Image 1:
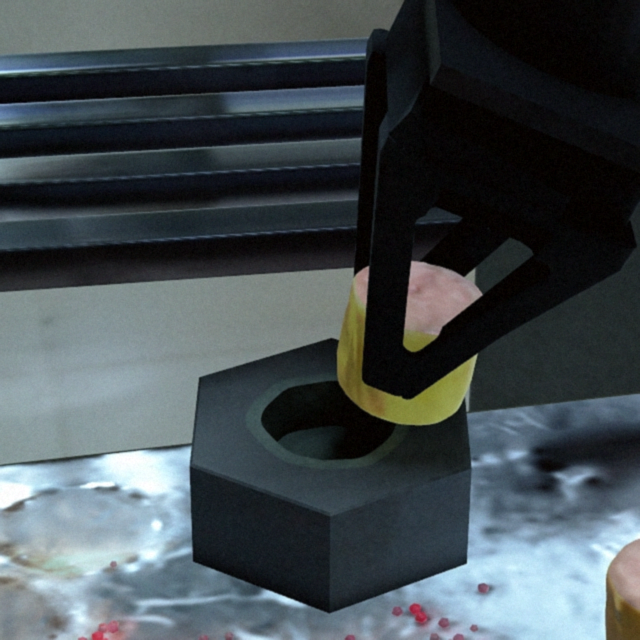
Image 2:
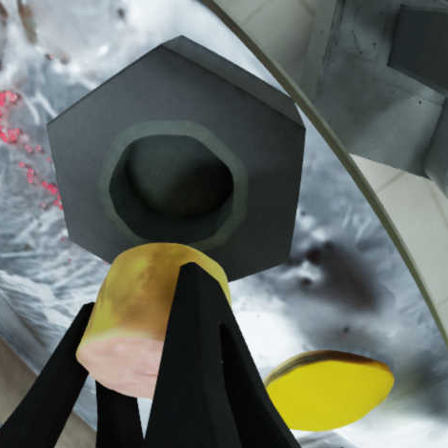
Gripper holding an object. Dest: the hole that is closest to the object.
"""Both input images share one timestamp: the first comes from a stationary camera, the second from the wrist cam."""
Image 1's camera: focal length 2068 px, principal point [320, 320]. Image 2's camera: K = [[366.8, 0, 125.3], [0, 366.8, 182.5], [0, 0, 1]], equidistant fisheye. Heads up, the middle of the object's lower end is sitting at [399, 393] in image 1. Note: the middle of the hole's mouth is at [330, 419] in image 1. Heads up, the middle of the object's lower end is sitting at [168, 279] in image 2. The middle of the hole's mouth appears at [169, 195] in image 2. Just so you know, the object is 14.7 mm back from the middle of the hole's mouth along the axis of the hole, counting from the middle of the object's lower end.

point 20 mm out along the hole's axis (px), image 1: [331, 359]
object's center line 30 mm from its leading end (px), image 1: [420, 300]
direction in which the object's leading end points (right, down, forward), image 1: [-0.17, 0.85, 0.50]
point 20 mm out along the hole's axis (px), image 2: [153, 232]
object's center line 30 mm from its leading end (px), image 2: [152, 368]
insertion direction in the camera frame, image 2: [0.31, -0.45, 0.84]
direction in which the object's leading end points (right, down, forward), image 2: [0.20, -0.57, 0.80]
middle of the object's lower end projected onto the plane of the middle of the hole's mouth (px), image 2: [177, 250]
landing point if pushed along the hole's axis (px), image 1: [398, 437]

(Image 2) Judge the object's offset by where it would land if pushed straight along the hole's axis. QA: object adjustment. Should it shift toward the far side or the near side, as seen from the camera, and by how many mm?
Near side, 19 mm

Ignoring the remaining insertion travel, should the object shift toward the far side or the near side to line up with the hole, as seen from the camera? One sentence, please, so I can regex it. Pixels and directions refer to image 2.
It should shift toward the near side.

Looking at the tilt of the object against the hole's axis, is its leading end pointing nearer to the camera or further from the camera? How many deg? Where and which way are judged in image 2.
nearer, 6 degrees

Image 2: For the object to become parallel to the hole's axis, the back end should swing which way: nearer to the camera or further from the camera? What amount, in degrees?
nearer, 6 degrees

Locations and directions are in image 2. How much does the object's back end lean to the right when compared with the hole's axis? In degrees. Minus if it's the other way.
8

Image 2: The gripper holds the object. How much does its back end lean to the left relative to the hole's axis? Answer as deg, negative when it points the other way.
-8

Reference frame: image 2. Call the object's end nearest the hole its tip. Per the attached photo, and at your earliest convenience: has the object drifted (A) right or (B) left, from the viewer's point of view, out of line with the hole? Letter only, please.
A

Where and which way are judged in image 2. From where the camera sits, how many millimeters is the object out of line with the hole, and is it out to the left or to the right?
9 mm, to the right
